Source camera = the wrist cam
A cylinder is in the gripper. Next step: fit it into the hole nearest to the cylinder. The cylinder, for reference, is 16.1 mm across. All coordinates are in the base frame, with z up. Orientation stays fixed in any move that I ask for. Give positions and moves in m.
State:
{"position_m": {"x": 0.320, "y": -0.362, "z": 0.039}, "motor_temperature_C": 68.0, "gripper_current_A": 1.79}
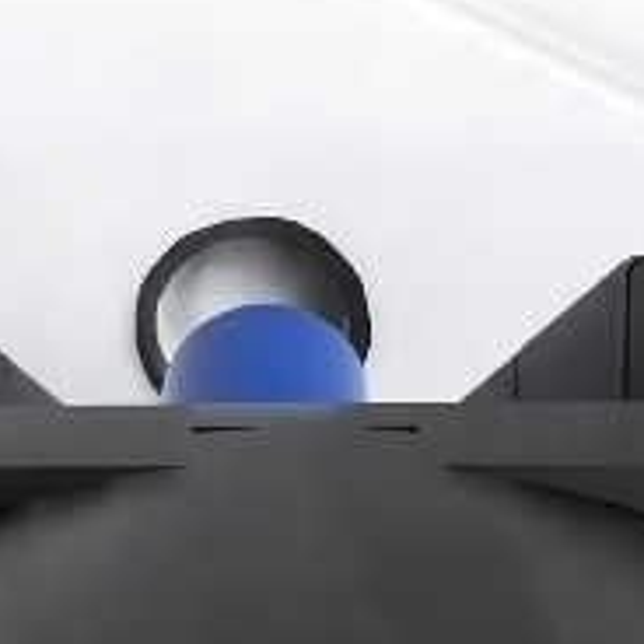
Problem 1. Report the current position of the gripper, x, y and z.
{"x": 0.320, "y": -0.362, "z": 0.039}
